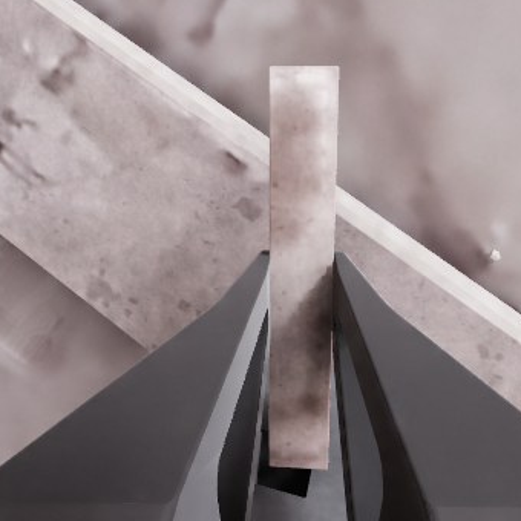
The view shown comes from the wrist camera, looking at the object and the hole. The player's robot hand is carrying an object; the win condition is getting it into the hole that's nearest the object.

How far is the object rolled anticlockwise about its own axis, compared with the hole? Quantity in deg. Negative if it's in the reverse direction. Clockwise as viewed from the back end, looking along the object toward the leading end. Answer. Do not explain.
9
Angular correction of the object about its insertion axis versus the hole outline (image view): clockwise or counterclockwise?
clockwise
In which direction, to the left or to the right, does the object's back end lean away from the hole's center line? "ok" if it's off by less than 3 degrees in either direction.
left
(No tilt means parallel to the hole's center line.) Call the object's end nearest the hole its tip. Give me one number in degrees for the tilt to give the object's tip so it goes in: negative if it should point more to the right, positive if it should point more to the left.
+6°
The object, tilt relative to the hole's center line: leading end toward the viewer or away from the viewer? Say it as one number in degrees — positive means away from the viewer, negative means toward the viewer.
-4
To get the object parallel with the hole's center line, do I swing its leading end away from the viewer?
yes
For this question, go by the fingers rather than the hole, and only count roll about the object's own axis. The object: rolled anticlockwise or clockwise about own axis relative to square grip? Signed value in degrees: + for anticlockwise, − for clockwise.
-2
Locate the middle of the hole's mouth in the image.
(282, 461)
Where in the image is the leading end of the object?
(299, 445)
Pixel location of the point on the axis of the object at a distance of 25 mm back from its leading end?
(300, 366)
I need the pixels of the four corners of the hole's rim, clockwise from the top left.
(262, 429), (316, 443), (306, 498), (244, 480)
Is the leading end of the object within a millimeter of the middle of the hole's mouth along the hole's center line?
no
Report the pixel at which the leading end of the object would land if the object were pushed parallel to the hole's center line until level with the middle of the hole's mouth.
(297, 462)
